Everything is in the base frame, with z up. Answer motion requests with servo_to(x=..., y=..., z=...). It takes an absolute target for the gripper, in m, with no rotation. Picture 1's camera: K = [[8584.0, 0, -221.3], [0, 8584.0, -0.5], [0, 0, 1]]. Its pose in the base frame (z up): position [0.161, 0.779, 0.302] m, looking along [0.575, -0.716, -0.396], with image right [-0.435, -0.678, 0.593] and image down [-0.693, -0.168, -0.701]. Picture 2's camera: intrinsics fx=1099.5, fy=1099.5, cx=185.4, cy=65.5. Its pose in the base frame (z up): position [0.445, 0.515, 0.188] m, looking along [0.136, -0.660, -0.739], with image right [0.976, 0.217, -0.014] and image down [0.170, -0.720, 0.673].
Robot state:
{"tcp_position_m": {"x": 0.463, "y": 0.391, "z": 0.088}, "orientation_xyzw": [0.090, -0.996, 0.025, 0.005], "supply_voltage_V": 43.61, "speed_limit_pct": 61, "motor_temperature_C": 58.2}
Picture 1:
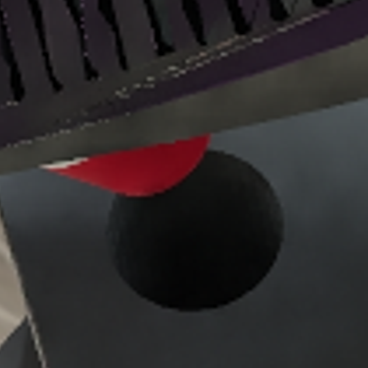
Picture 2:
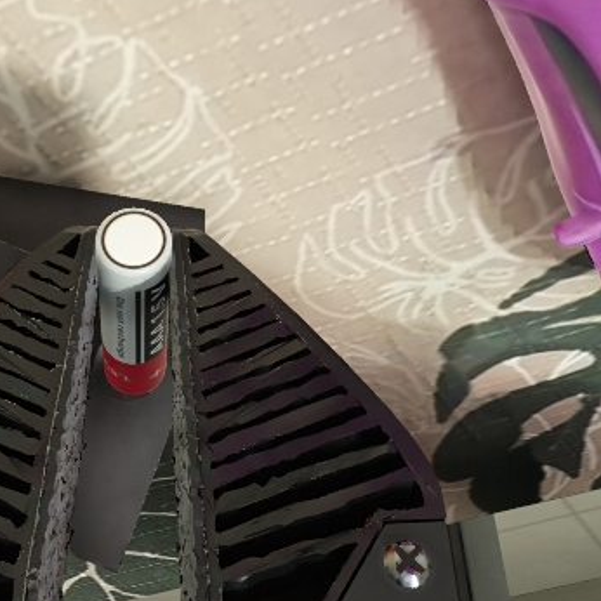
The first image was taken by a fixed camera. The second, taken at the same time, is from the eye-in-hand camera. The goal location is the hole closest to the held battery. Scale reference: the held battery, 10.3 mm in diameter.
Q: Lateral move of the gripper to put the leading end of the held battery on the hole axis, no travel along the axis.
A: servo_to(x=0.461, y=0.390, z=0.088)
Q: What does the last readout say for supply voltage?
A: 43.61 V
